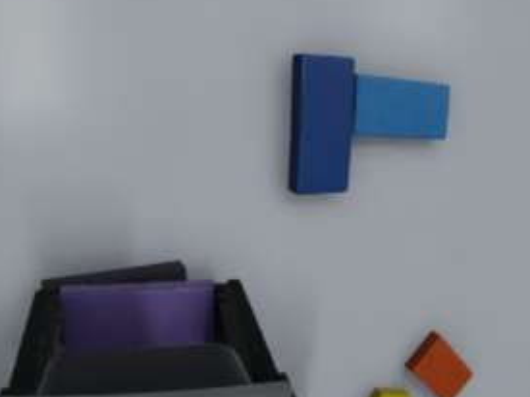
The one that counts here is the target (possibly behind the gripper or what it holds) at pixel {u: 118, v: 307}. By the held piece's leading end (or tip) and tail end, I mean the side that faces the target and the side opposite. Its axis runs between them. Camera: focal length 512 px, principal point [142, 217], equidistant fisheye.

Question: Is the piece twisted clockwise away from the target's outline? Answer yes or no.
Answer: Yes
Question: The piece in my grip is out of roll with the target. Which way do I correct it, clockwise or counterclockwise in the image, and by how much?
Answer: Counterclockwise, by 2.6°.
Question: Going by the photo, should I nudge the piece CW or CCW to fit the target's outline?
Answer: Nudge it 2.6° CCW.
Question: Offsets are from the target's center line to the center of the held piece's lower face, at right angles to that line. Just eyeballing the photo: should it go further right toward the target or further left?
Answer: It should go further left.
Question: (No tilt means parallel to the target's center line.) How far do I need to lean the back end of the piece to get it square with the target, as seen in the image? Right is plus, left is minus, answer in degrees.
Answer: 7.7°
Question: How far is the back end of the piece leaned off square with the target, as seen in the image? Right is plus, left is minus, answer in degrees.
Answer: -7.7°
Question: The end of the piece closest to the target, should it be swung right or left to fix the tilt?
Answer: It should be swung left.
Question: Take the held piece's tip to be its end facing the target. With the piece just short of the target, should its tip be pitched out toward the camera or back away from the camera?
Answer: Out toward the camera
